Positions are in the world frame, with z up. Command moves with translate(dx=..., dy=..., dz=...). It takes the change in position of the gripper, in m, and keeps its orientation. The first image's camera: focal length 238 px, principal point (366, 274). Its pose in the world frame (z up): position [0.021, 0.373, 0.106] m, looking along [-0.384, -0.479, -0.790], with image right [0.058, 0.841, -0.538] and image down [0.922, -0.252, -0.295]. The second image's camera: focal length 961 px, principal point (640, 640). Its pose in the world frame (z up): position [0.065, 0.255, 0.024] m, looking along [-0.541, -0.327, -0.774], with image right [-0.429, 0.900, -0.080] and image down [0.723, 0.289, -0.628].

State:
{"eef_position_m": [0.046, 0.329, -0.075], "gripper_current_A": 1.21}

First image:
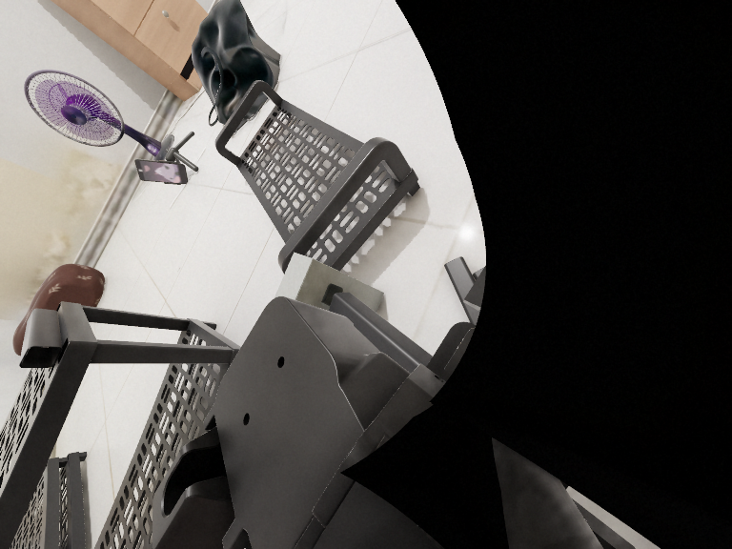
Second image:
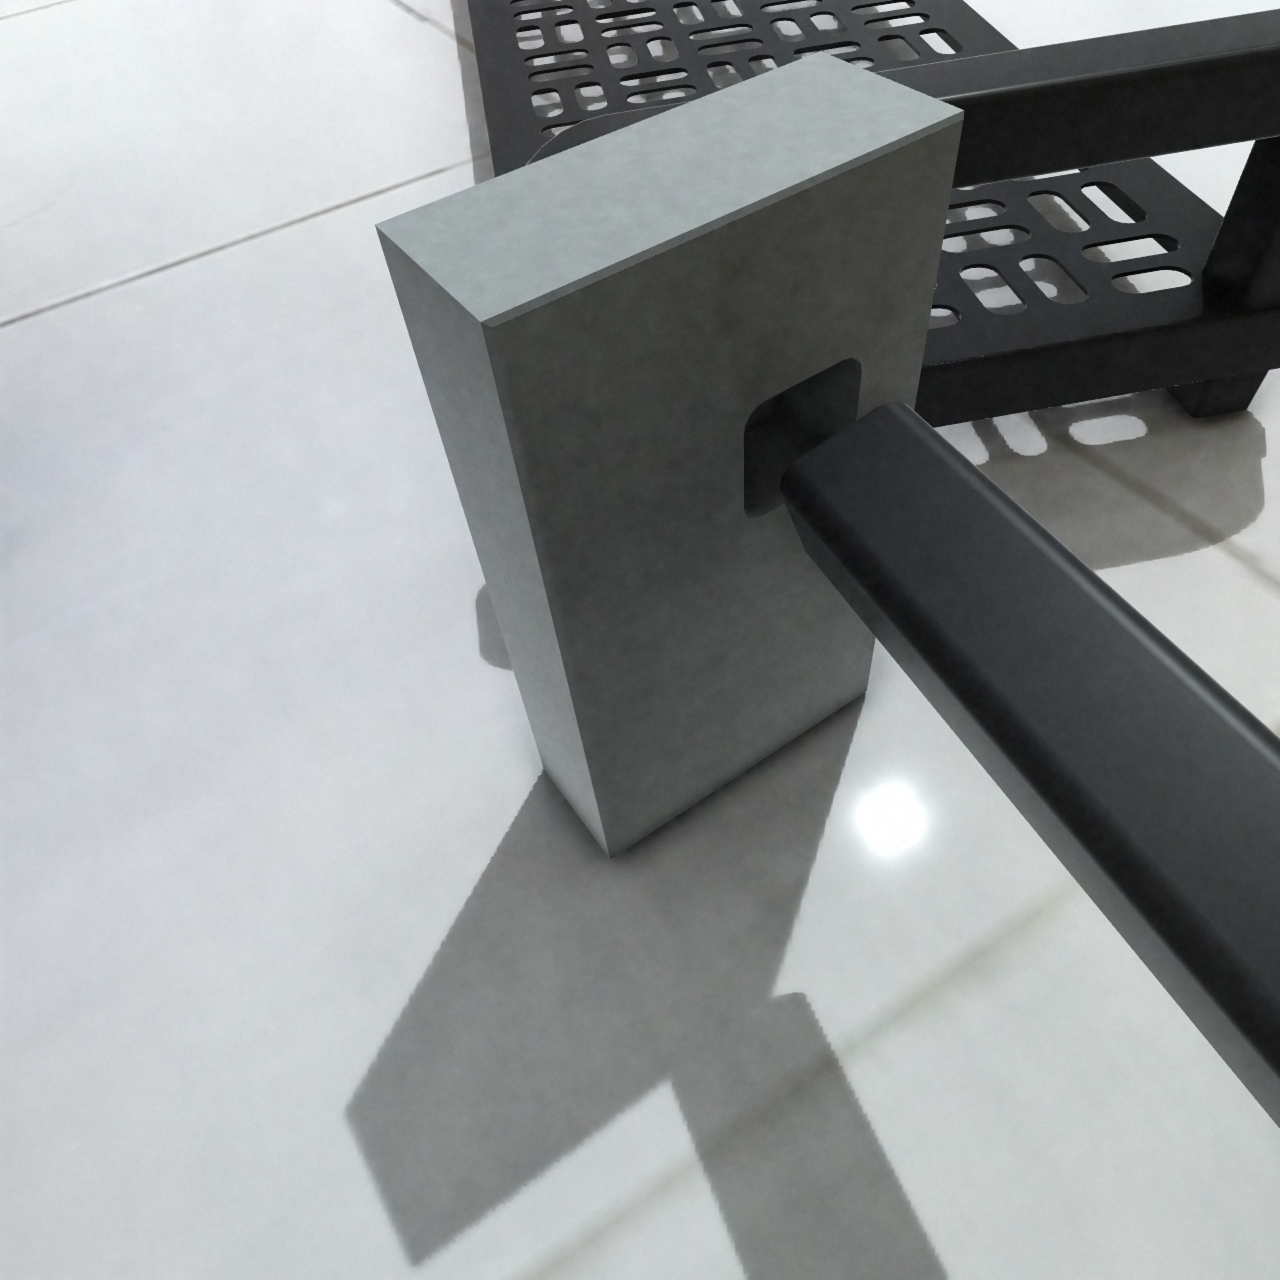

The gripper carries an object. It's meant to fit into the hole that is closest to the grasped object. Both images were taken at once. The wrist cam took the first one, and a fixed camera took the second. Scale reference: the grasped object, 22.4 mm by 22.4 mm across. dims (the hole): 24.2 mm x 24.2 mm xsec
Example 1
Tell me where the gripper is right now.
[0.046, 0.329, -0.075]
